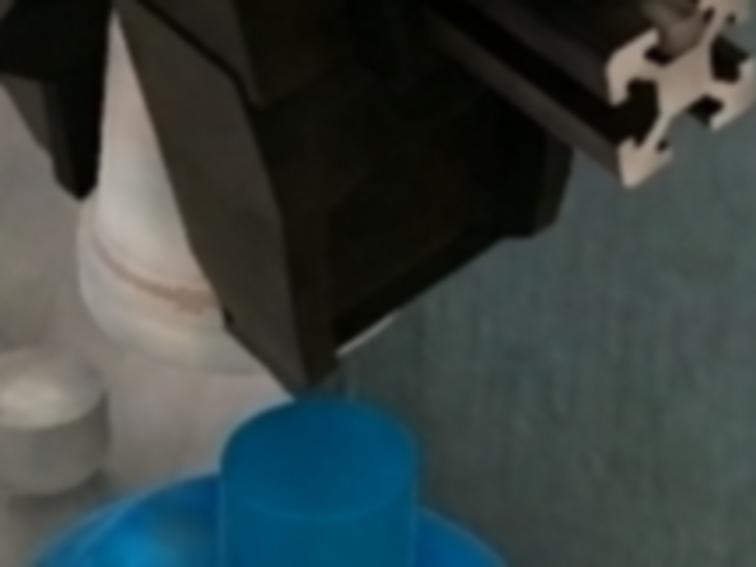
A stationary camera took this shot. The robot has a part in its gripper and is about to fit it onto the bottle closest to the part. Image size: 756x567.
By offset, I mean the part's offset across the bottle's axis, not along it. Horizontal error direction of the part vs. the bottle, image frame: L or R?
L
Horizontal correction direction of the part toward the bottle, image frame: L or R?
R
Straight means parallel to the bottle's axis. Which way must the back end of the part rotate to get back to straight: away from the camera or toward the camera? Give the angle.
Away from the camera, 3°
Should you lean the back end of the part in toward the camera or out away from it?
away
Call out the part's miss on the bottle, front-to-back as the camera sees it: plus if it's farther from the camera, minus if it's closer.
+1.0 mm
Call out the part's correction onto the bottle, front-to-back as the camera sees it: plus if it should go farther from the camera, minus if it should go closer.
-1.0 mm
